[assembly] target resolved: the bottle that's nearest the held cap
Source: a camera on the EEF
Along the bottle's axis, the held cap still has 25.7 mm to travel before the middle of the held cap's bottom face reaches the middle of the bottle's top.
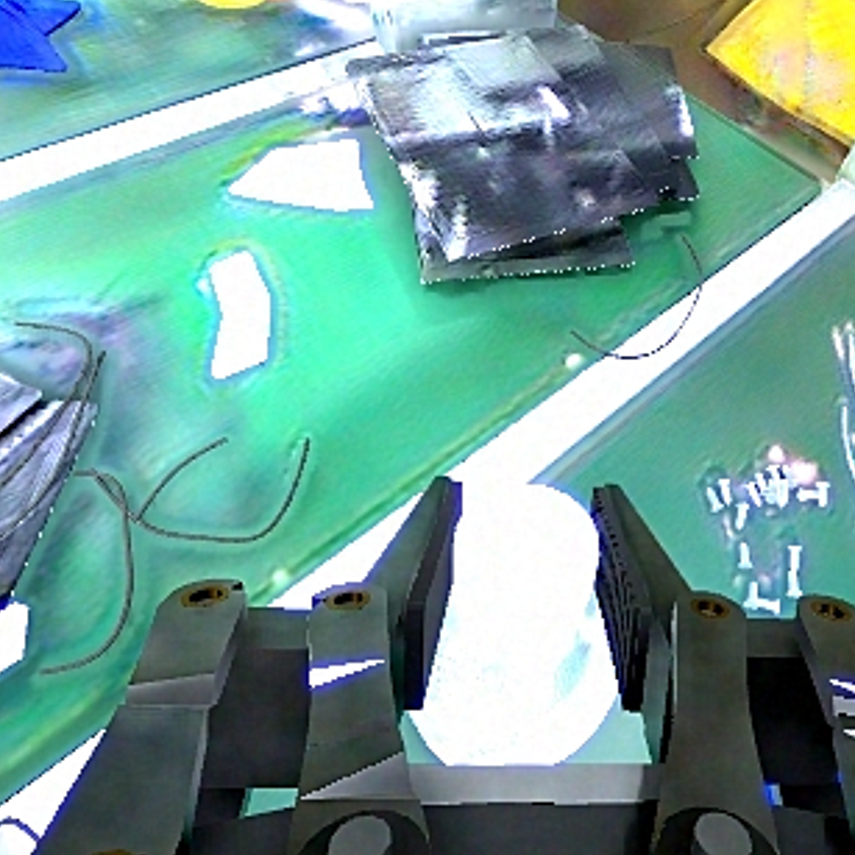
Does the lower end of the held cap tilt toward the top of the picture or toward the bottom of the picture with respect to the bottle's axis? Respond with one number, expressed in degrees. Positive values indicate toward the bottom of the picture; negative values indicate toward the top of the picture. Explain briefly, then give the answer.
Lower end at [524, 574]
10 mm back along its center line: [526, 553]
If it were straight, that would be at [525, 562]
The difference has a component of 9.2 px toward the top of the picture
At about 4.02 px/mm, that's 9.2 / 4.02 = 2.3 mm
Its top leans asin(2.3 / 10) = 13° that way, so its lower end points toward the bottom of the picture
=> 13

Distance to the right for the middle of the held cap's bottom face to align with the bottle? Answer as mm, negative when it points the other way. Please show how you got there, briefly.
Lower end at [524, 574], bottle at [527, 601]
Gap along the axis ≈ 25.7 mm
Pushed straight on, it lands at [520, 600]
Its miss has a component of 7.2 px to the left
Scale that way ≈ 3.41 px/mm
Offset = 7.2 / 3.41 = 2.1 mm
=> 2.1

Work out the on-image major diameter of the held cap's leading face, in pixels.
139

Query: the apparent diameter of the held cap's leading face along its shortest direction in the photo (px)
125

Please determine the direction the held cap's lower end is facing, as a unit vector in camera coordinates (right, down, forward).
[-0.11, 0.70, 0.70]

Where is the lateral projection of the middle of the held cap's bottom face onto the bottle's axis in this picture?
[532, 576]
